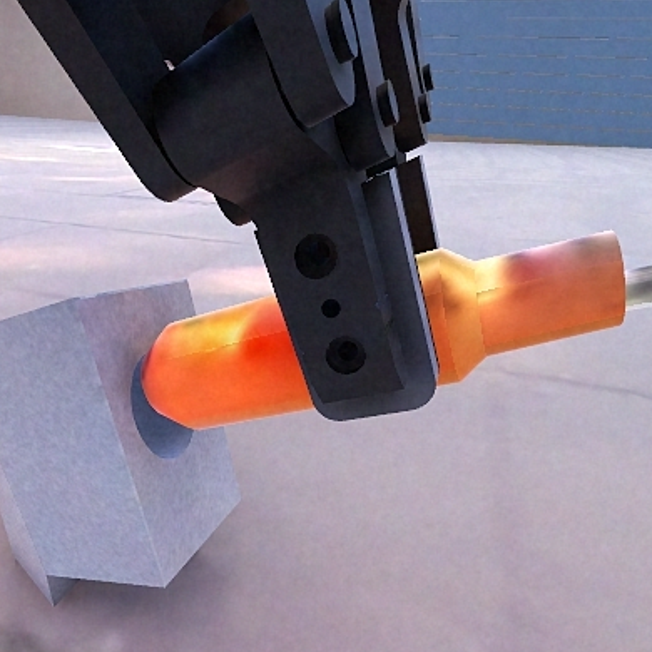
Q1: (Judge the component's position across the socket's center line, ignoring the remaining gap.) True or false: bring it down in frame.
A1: True
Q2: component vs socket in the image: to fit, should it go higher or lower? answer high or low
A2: low
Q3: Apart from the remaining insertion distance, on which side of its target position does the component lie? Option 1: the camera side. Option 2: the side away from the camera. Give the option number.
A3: 1
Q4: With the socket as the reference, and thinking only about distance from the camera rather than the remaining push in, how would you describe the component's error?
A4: Closer to the camera than the target
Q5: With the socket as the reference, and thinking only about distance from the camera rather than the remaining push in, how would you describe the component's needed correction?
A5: Further from the camera
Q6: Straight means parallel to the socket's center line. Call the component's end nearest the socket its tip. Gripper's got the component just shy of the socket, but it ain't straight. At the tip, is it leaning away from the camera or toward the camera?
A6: Away
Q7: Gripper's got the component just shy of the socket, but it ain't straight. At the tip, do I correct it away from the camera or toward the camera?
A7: Toward
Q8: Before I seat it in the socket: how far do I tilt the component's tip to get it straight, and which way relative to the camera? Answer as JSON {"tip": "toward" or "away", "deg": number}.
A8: {"tip": "toward", "deg": 3}
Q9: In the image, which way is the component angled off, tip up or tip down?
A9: Tip down
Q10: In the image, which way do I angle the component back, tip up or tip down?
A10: Tip up
